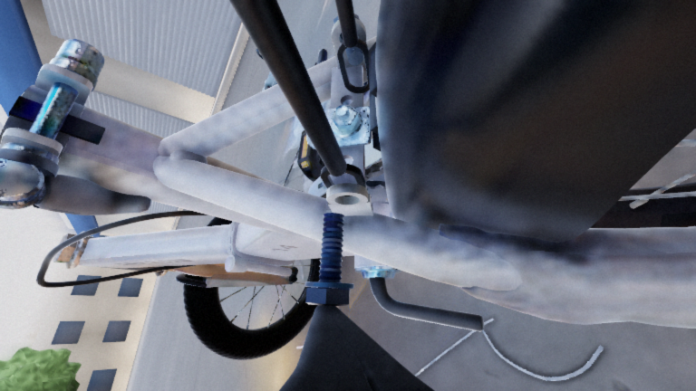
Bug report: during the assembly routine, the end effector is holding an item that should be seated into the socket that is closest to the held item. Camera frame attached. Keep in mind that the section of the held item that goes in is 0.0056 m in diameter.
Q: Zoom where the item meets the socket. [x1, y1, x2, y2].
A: [240, 160, 430, 350]
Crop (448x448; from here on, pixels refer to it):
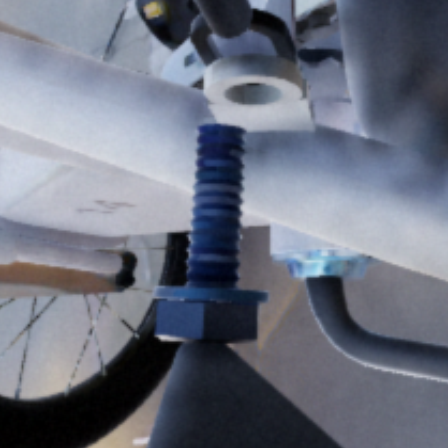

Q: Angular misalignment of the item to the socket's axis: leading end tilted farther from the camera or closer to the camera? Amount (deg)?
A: 5° closer

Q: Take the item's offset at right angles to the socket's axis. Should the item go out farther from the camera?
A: Yes

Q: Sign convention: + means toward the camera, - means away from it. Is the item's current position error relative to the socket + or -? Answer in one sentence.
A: The error is +.
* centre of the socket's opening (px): [253, 94]
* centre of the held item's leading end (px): [221, 130]
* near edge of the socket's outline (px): [254, 83]
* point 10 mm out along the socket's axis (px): [251, 173]
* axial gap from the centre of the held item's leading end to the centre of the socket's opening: 6 mm
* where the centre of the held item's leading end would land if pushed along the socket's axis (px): [223, 79]
